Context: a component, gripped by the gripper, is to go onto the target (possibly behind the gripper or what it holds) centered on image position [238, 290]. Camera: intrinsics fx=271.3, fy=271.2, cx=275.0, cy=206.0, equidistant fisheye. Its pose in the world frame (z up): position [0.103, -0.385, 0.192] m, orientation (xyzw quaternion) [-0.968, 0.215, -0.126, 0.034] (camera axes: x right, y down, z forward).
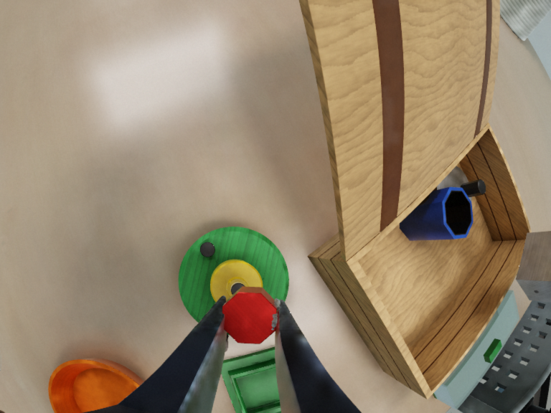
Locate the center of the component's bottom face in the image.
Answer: (251, 309)

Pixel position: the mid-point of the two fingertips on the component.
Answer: (251, 307)

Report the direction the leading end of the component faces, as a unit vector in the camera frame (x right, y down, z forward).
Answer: [-0.02, 0.14, 0.99]

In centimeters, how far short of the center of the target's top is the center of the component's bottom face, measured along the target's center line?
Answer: Unclear when looking along the axis: roughly 2.6 to 4.1 cm. A look from the side would help.

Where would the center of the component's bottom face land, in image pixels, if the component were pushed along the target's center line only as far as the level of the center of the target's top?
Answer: (243, 295)

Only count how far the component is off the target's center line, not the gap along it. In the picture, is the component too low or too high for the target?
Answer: It's too low in the picture.

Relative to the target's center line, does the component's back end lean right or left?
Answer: left

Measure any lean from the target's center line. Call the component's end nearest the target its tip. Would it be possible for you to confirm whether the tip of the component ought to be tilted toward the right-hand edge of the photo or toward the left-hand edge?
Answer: It ought to be tilted toward the left-hand edge.

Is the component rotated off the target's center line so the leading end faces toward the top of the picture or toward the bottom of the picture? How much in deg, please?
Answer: down, 1°

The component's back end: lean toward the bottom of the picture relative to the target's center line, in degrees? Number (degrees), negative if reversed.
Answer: -1

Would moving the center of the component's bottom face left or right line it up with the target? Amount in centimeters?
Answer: left, 0.2 cm

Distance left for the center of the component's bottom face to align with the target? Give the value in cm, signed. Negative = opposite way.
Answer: 0.2

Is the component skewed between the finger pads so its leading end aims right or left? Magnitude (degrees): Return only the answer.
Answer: 0°

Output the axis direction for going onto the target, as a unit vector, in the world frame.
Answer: [0.00, 0.00, -1.00]

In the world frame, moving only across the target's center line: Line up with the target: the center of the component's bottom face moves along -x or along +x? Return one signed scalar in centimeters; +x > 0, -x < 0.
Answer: -0.1

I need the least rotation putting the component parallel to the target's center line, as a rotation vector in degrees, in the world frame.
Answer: [6, 10, 0]

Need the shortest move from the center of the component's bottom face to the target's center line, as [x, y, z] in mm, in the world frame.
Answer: [-1.0, 3.5, 0.0]
